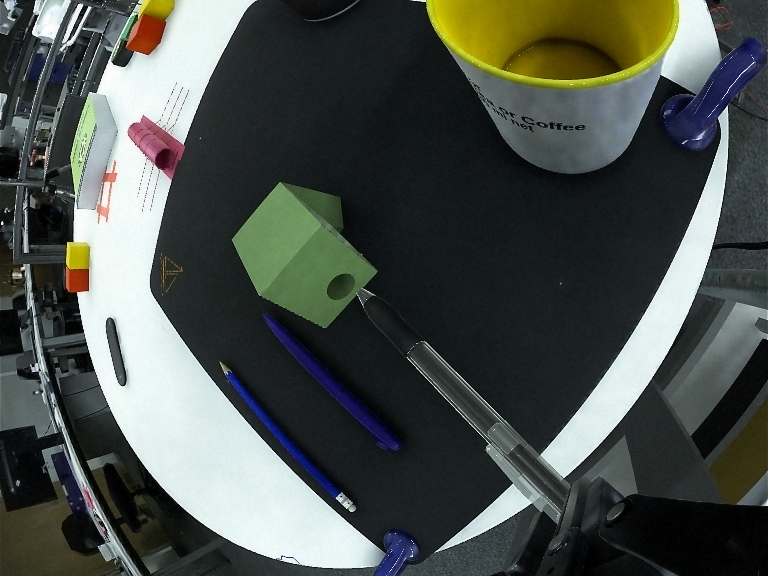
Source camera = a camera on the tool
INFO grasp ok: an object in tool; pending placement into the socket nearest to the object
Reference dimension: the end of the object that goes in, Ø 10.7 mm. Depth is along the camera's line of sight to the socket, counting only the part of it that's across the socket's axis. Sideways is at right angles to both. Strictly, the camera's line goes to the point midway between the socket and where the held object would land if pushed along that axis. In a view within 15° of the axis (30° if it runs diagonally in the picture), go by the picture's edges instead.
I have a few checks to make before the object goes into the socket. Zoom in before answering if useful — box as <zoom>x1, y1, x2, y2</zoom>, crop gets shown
<zoom>280, 200, 420, 340</zoom>
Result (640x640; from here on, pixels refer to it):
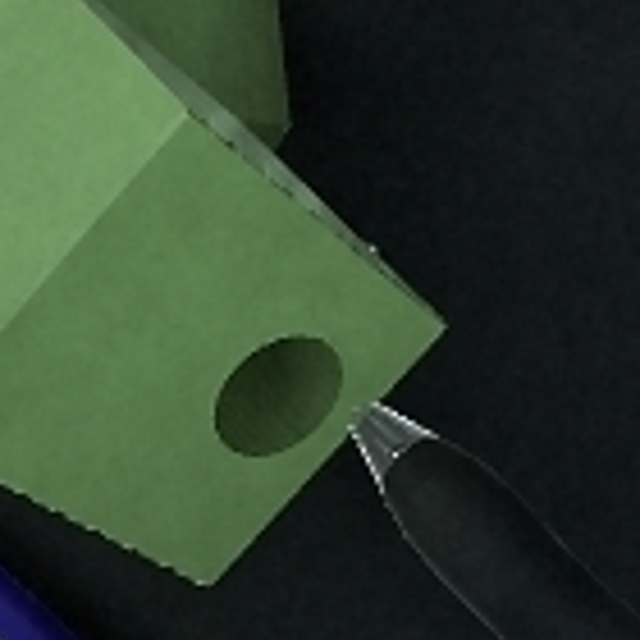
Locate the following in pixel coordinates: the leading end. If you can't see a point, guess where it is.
[363, 414]
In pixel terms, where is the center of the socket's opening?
[279, 397]
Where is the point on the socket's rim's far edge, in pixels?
[311, 433]
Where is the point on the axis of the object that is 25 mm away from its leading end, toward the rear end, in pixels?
[516, 576]
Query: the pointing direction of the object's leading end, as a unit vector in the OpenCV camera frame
[-0.60, -0.59, 0.55]
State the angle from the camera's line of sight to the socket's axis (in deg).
47 deg
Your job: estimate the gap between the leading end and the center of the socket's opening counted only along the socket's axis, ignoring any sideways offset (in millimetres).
14 mm
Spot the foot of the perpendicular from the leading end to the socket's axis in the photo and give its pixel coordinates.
[342, 472]
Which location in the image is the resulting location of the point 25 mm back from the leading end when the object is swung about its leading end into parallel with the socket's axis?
[503, 570]
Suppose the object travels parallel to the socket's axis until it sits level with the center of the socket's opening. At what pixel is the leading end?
[298, 341]
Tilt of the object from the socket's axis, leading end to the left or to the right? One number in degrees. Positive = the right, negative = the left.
-1
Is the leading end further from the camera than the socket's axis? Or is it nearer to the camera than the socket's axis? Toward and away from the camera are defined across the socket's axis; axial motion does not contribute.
nearer
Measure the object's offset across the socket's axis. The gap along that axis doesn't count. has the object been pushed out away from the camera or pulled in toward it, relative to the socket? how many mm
pulled in toward the camera, 5 mm
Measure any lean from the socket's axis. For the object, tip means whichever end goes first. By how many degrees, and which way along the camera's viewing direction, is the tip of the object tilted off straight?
5° toward the camera
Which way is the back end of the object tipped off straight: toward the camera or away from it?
The back end is tipped away from the camera.
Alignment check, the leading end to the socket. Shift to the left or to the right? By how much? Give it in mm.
left, 5 mm
